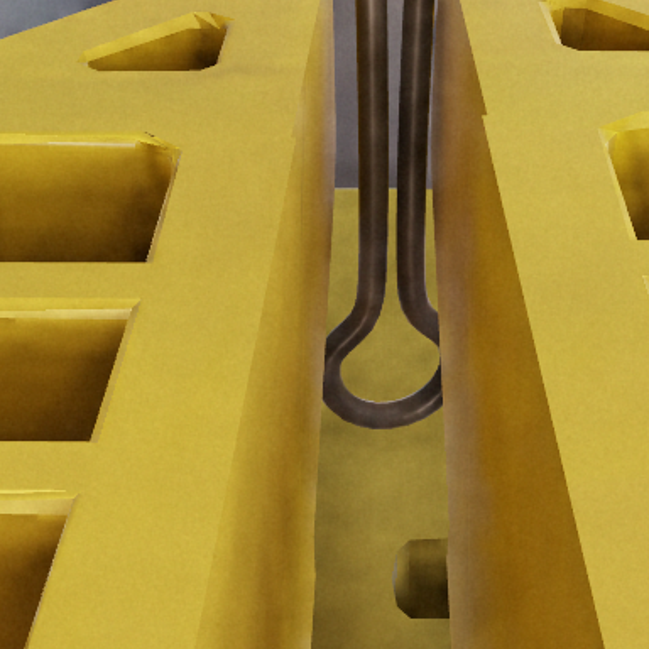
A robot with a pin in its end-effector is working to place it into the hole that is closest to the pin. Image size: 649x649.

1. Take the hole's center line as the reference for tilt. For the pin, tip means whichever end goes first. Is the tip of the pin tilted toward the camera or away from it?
toward
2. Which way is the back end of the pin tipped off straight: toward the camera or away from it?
The back end is tipped away from the camera.
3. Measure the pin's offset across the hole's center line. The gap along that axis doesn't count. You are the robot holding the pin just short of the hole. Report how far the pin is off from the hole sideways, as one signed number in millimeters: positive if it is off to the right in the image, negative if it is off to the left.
-7 mm
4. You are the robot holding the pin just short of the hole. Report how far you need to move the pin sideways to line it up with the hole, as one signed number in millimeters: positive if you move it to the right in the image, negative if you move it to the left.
+7 mm
